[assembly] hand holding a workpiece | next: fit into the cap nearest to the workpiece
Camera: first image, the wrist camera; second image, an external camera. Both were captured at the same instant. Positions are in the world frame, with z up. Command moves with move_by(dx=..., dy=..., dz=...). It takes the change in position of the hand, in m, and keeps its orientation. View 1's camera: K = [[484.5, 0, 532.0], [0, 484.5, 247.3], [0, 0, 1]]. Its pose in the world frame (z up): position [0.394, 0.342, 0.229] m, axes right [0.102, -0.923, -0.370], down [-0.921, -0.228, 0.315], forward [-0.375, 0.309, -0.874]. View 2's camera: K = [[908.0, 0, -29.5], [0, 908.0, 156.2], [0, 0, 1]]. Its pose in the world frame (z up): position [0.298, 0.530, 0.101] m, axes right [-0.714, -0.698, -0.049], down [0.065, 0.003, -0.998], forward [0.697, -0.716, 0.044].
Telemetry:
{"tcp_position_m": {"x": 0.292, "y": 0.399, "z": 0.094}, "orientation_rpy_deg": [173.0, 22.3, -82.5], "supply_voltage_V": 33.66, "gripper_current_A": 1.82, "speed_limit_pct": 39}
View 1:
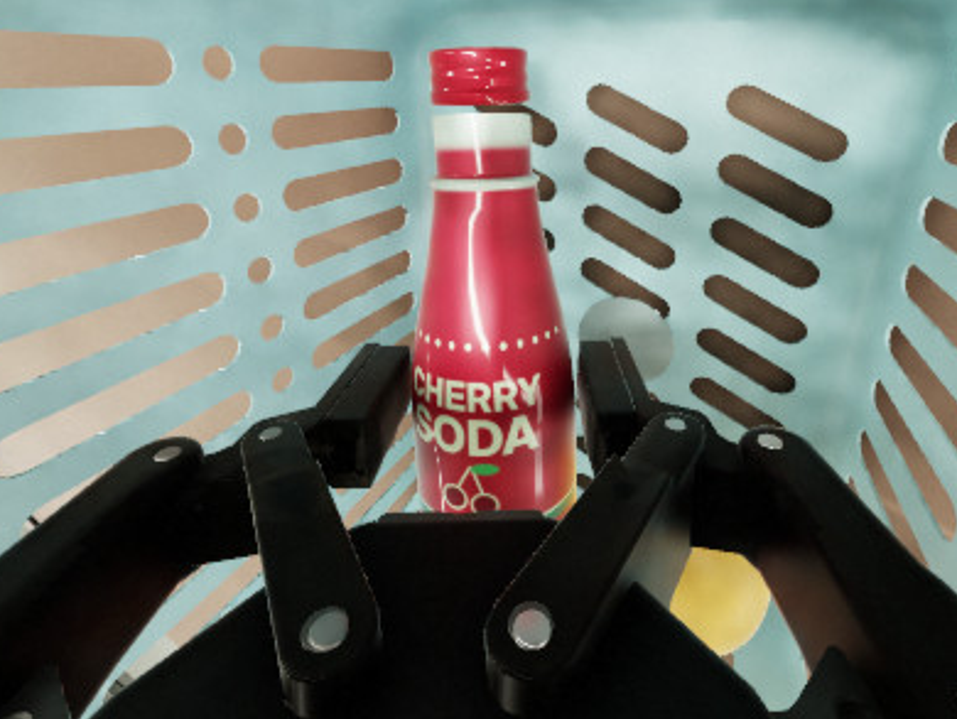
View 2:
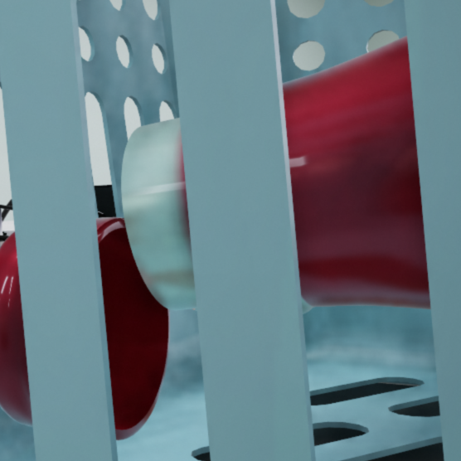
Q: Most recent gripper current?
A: 1.82 A
